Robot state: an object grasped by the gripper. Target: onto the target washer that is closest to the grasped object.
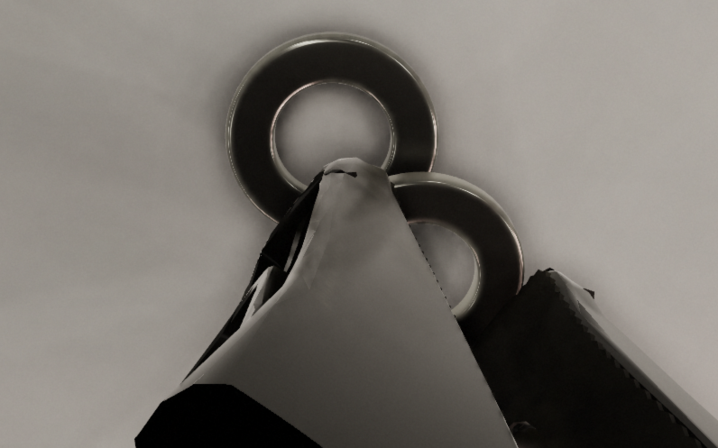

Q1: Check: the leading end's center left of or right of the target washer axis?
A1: right
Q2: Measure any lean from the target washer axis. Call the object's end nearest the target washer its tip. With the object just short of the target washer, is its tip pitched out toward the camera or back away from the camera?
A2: Out toward the camera
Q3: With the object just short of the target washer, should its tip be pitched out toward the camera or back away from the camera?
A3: Back away from the camera
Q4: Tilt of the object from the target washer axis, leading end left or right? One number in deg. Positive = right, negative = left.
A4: 0
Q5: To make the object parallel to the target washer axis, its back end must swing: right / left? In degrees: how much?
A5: 0°
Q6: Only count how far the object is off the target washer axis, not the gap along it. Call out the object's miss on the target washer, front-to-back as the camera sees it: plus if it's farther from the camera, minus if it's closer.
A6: +12 mm
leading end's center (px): (416, 270)
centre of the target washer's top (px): (332, 142)
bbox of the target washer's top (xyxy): [225, 34, 439, 241]
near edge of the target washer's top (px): (316, 34)
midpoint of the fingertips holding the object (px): (423, 271)
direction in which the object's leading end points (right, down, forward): [-0.06, -0.34, 0.94]
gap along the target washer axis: 3 mm
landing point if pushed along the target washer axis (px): (413, 257)
